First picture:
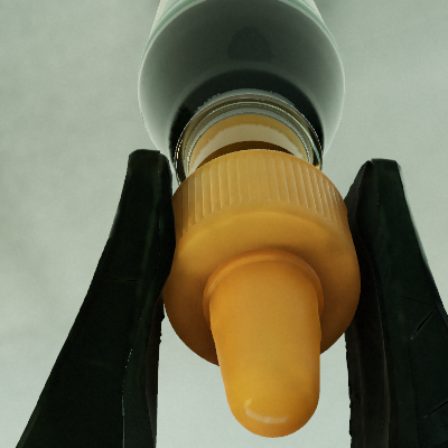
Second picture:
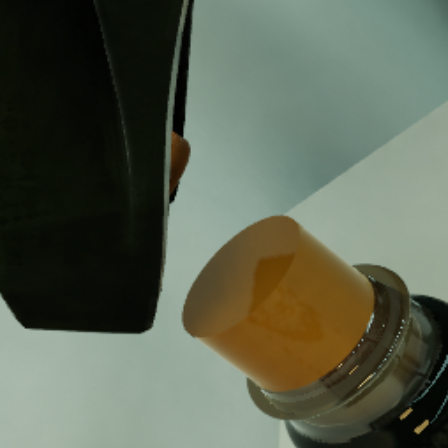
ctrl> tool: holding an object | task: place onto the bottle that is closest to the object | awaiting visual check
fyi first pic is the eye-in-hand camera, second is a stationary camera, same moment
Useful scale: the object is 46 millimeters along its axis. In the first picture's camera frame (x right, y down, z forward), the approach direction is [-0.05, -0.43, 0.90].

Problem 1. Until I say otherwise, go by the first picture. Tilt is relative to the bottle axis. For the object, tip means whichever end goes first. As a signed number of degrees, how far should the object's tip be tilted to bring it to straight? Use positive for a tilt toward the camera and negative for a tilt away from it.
-2.1°
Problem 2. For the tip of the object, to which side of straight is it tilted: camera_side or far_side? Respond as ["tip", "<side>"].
["tip", "camera_side"]
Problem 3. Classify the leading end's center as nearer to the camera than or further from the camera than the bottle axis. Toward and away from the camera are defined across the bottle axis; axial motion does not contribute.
nearer
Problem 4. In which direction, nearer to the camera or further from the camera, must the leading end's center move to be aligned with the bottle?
further
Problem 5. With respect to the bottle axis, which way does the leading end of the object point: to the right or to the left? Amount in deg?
0.9° left
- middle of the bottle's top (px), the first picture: (251, 201)
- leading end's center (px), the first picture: (255, 233)
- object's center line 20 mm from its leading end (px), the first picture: (263, 299)
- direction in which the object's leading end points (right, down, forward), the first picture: [-0.07, -0.46, 0.88]
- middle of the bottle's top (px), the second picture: (236, 275)
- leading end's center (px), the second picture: (121, 213)
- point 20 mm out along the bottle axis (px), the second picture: (144, 203)
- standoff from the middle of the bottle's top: 21 mm
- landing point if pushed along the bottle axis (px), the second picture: (218, 289)
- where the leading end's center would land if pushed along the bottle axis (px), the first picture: (251, 182)
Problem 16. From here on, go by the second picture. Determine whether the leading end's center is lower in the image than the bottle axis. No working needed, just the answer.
yes
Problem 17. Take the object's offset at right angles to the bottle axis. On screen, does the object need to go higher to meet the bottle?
Yes
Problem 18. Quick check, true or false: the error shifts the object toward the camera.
False
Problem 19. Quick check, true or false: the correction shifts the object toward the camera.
True
